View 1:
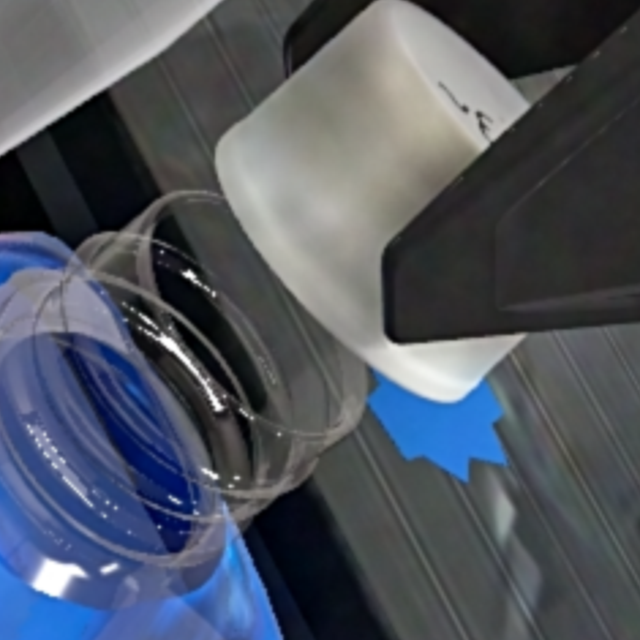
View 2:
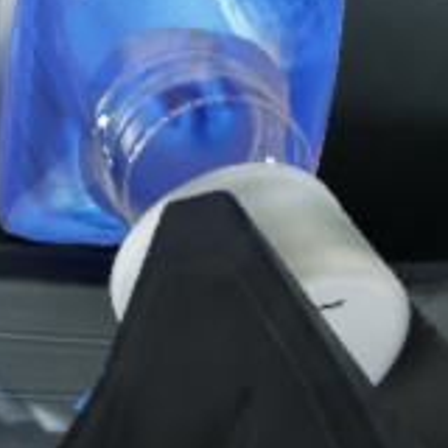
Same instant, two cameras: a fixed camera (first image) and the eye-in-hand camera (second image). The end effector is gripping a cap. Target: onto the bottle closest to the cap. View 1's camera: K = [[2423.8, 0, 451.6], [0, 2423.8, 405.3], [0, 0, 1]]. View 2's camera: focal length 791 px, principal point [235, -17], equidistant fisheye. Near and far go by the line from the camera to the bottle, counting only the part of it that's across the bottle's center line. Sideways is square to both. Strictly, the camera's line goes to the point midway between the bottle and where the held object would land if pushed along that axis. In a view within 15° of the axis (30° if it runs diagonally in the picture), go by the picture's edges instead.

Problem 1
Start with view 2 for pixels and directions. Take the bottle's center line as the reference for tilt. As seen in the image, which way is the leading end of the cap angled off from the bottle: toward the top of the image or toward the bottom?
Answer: top
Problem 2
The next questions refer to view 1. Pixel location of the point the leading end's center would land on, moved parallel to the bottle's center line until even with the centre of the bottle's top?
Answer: [313, 292]
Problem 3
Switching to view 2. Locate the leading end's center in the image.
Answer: [229, 263]
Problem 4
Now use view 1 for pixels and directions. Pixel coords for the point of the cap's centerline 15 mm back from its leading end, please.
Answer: [435, 182]
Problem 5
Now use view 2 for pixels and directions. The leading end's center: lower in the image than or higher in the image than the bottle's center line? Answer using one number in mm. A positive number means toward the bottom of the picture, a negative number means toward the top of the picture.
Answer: +11.7
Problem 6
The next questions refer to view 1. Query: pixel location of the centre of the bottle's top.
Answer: [259, 312]
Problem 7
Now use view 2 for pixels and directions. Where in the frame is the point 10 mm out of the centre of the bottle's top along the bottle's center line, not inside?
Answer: [239, 211]
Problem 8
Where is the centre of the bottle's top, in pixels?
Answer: [221, 187]
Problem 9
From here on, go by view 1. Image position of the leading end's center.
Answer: [342, 268]
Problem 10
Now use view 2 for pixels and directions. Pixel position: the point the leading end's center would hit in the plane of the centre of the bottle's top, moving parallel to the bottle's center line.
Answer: [220, 250]
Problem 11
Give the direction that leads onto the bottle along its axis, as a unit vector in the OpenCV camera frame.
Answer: [-0.30, -0.13, 0.95]
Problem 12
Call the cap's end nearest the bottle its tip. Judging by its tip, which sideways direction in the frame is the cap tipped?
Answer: Left
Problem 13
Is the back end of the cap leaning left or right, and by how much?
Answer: Right, 6°
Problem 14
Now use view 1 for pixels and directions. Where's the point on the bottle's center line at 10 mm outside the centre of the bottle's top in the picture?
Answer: [318, 264]
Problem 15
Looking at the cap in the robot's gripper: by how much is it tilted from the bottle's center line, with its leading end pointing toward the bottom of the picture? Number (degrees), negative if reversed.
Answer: +4
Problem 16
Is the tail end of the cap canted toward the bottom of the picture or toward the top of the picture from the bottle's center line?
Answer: Up
